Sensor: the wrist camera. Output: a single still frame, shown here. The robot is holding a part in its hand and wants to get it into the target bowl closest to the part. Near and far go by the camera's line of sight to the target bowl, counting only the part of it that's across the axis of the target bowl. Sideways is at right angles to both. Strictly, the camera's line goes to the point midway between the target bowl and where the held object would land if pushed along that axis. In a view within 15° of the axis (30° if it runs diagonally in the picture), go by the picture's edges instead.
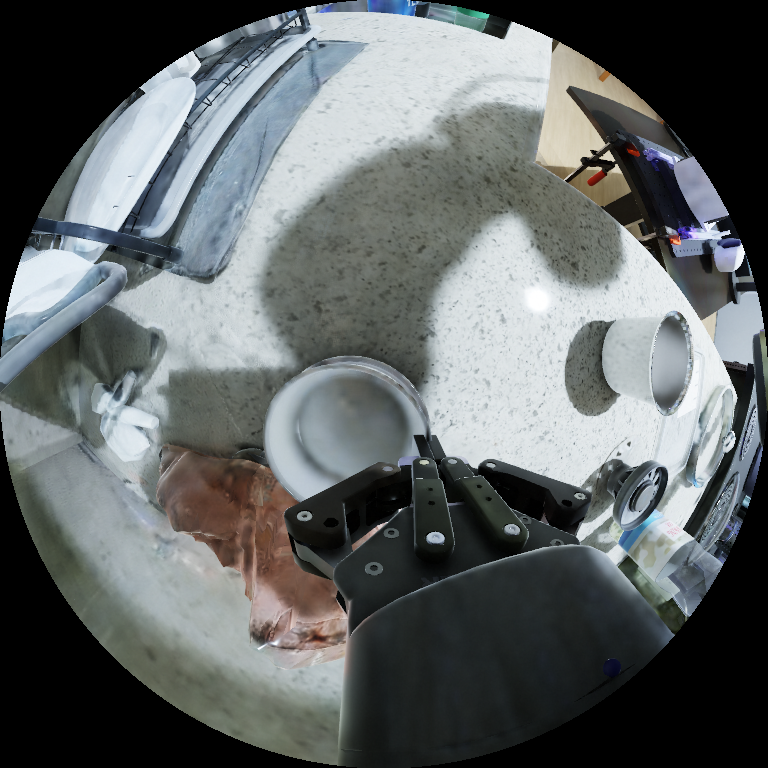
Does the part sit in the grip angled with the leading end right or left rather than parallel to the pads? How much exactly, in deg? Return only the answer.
right, 3°
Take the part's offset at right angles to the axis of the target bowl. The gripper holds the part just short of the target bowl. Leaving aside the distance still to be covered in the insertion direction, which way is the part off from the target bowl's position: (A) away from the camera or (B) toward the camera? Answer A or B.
B
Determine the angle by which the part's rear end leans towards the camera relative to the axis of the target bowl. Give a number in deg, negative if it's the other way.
-2
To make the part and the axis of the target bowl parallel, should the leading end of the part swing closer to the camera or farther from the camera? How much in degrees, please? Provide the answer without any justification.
farther, 2°
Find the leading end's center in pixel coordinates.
[352, 428]
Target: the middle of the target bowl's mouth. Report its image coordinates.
[350, 436]
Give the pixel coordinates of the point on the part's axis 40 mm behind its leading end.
[343, 451]
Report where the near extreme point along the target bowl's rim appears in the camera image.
[379, 365]
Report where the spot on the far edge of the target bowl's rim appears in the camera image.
[328, 493]
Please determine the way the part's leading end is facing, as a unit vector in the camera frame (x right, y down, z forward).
[0.03, -0.20, 0.98]
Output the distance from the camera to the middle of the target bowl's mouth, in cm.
22.3 cm
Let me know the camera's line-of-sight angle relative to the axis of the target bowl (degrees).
23°
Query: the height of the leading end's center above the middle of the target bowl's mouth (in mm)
12.9 mm
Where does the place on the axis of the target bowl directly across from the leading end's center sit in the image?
[348, 442]
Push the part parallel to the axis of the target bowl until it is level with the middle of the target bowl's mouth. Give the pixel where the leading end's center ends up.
[354, 423]
